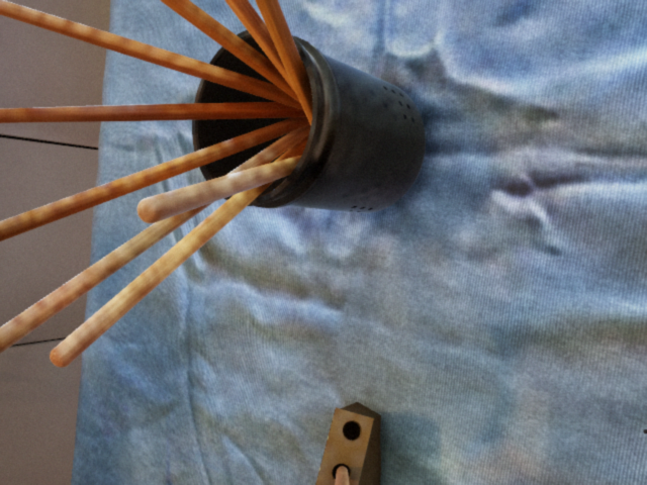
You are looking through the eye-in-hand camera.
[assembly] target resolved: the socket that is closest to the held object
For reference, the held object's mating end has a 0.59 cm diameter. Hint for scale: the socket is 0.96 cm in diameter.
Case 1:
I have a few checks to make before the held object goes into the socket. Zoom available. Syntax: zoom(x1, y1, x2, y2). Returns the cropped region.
zoom(270, 375, 380, 485)
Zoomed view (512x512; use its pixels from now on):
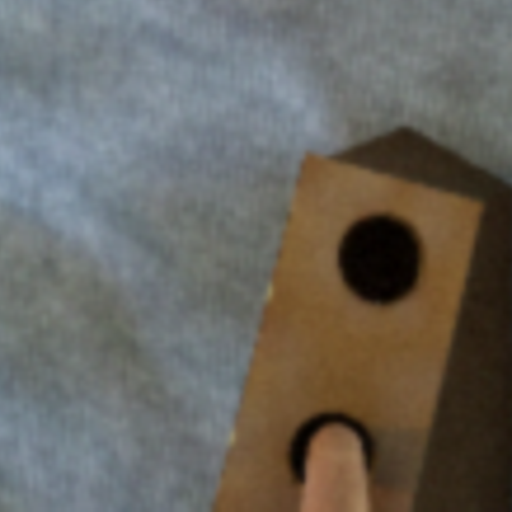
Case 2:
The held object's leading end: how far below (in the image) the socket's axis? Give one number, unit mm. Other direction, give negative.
-1.0
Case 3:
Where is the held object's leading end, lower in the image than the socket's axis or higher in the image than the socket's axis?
Higher
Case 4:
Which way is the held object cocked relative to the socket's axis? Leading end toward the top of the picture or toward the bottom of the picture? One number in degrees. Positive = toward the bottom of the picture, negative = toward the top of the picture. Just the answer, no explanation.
-5
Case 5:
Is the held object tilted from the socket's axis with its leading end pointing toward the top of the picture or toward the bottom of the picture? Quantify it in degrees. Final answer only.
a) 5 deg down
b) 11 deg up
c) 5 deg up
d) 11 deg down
c
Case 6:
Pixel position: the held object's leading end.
[335, 450]
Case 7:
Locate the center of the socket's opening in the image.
[332, 460]
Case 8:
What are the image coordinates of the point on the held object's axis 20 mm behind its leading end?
[335, 481]
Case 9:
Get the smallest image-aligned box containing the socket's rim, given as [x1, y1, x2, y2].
[287, 412, 377, 509]
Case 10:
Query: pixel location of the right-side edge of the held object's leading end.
[362, 450]
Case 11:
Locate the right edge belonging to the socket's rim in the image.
[378, 460]
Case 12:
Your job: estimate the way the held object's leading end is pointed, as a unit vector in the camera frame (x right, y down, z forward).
[0.03, 0.24, 0.97]
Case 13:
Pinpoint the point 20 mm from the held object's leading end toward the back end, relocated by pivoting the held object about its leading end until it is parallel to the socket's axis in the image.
[337, 462]
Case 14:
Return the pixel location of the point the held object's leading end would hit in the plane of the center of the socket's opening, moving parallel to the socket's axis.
[335, 450]
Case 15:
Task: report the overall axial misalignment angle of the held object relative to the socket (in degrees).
5
